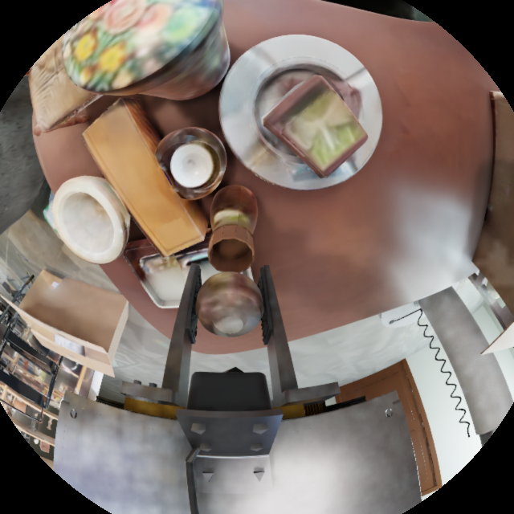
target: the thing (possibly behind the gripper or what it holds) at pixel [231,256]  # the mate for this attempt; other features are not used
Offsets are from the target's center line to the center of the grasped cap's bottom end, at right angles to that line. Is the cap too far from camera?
Yes

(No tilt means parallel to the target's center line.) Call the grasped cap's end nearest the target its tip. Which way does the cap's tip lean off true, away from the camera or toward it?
Away

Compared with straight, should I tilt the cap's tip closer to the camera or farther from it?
Closer to the camera.

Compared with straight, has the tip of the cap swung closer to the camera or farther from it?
farther
